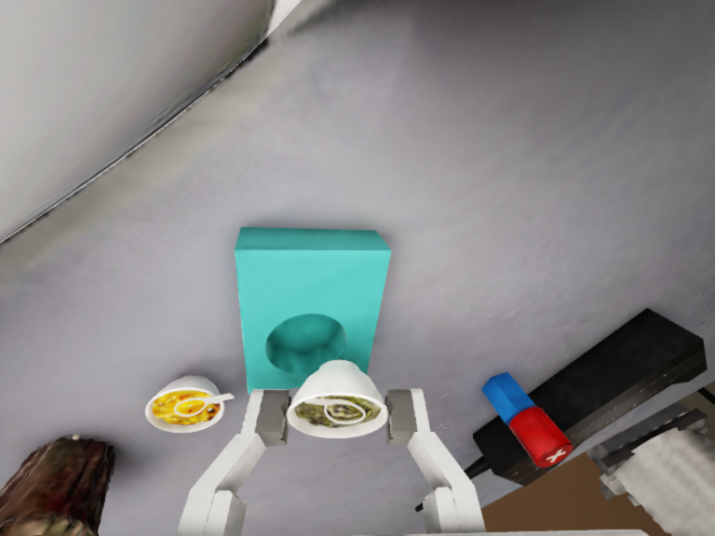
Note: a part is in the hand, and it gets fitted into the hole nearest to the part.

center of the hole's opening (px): [307, 345]
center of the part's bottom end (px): [339, 371]
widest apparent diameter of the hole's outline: 83 px
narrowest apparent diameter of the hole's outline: 59 px
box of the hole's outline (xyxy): [265, 313, 346, 373]
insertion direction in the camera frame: [-0.24, -0.49, 0.84]
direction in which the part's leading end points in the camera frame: [-0.02, -0.64, 0.77]
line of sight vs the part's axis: 59.5 degrees
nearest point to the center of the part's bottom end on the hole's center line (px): [311, 375]
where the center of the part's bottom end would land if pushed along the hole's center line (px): [332, 342]
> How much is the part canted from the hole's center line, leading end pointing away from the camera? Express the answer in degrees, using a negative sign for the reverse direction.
-8.4
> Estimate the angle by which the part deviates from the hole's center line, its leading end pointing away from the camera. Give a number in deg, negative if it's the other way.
-8.4
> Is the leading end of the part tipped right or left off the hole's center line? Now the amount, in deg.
right, 12.8 degrees
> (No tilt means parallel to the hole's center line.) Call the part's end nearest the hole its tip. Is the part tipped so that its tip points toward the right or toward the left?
Its tip points toward the right.
